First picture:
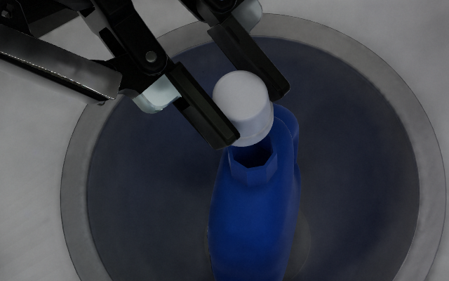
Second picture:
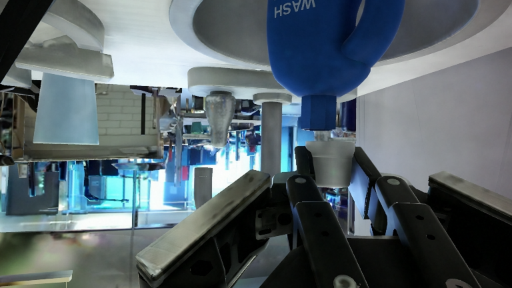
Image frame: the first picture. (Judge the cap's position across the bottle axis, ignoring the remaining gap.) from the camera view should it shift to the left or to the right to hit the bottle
to the right
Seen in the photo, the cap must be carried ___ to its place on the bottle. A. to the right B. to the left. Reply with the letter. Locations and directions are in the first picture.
A
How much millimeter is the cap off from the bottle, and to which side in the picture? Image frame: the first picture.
3.4 mm to the left
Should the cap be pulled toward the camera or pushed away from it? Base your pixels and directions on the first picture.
pulled
